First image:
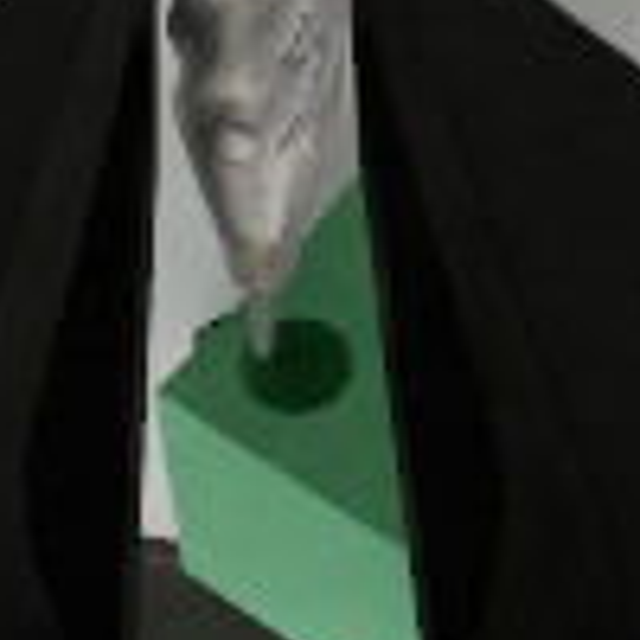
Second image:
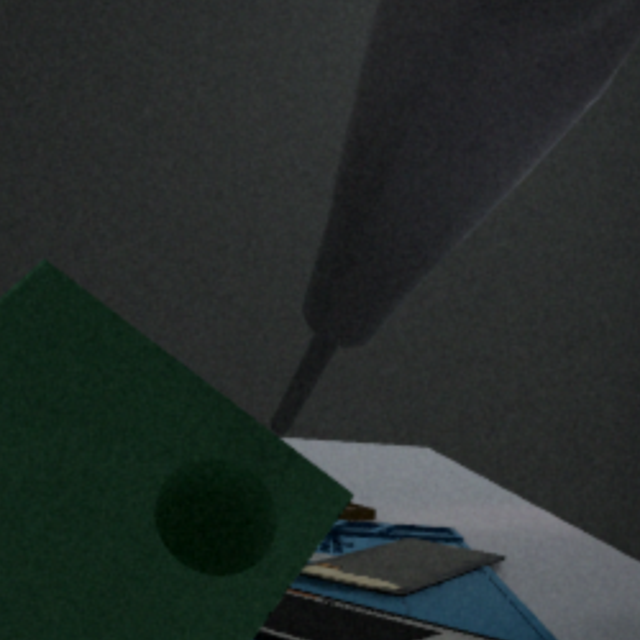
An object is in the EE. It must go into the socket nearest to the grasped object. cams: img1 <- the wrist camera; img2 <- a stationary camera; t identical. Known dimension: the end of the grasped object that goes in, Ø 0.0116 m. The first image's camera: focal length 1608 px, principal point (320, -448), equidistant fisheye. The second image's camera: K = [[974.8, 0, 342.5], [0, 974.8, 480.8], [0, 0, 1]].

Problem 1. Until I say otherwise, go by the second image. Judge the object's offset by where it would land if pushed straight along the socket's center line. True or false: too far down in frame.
False
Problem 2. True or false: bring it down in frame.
True
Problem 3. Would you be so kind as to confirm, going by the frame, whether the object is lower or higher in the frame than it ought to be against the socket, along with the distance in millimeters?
Higher, 5.0 mm
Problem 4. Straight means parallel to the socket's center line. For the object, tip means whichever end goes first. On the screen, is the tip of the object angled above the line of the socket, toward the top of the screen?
No
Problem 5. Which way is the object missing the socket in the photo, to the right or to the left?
It's missing it to the right.
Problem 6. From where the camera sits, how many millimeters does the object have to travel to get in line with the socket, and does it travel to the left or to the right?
2.9 mm, to the left
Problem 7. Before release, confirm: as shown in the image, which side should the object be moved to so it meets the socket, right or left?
Left
